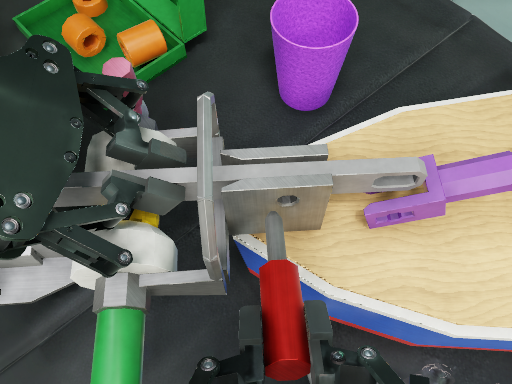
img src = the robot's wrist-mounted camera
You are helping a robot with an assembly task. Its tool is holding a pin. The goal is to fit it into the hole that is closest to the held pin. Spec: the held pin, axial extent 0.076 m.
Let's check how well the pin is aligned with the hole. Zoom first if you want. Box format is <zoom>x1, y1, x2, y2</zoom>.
<zoom>220, 180, 320, 280</zoom>
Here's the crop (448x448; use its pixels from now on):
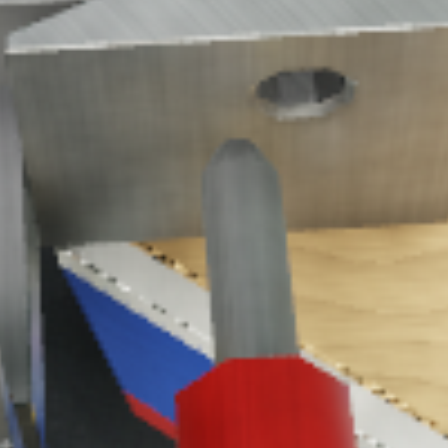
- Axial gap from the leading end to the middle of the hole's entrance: 5 mm
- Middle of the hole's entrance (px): (302,93)
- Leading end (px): (236,150)
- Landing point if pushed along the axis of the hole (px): (233,110)
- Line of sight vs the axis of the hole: 64°
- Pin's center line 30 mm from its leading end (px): (258,380)
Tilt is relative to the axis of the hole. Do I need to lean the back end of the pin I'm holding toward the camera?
No.
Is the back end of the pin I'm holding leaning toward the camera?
Yes.
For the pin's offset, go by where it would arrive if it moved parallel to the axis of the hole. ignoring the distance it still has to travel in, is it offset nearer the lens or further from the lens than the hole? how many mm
further from the lens, 3 mm
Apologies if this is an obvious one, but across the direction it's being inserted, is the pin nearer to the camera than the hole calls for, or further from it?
further
